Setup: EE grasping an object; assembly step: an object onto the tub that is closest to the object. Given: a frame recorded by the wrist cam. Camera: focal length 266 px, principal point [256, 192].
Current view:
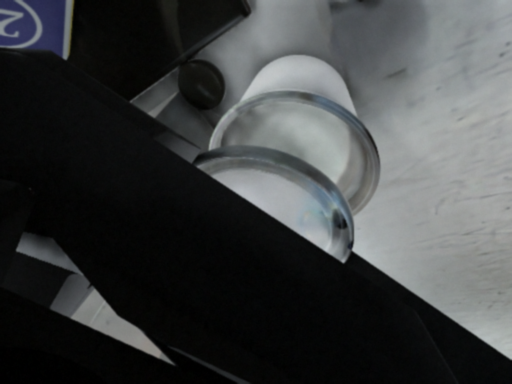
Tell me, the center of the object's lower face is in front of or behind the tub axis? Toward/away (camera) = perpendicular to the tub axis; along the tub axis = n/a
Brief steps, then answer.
Leading end at [259, 219], tub at [287, 176]
Gap along the axis ≈ 30.1 mm
Pushed straight on, it lands at [272, 180]
Its miss has a component of 7.8 px away from the viewer
Scale that way ≈ 1.38 px/mm
Offset = 7.8 / 1.38 = 5.7 mm
Answer: Behind
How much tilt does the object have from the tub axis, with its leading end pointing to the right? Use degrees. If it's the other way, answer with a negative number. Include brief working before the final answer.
Leading end at [259, 219]
10 mm back along its center line: [254, 236]
If it were straight, that would be at [254, 236]
The difference has a component of 0.3 px to the left
At about 2.2 px/mm, that's 0.3 / 2.2 = 0.1 mm
Its rear end leans asin(0.1 / 10) = 1° that way, so its leading end points to the right
Answer: 1
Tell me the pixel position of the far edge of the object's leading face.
[248, 264]
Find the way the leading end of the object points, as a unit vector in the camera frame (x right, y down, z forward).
[0.26, -0.66, 0.70]
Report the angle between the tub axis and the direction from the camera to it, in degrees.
40 degrees
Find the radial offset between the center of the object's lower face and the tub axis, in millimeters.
9.3 mm
